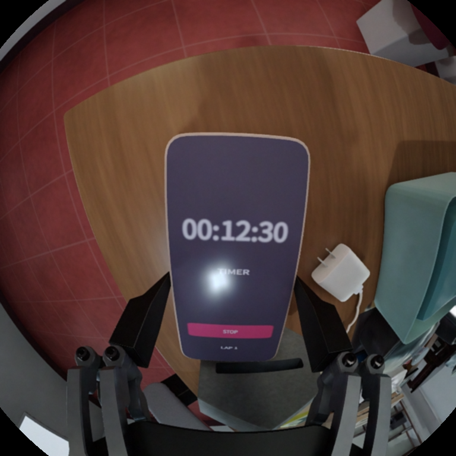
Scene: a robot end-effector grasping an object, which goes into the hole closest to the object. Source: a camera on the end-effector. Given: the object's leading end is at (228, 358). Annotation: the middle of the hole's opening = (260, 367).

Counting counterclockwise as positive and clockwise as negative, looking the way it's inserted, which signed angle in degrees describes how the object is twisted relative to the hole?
-3°
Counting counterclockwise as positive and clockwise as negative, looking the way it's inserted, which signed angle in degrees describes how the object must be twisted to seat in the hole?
3°
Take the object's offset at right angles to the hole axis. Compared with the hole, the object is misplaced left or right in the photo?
Left
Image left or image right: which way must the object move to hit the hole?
Image right
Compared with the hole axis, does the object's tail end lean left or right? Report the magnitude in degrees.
Left, 1 deg
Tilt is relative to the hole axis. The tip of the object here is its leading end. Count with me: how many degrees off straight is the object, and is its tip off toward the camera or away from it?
3 degrees, toward the camera.
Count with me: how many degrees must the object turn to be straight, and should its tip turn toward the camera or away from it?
3 degrees, away from the camera.
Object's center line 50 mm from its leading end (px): (231, 314)
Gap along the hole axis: 12.8 mm
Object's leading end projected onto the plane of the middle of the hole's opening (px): (227, 365)
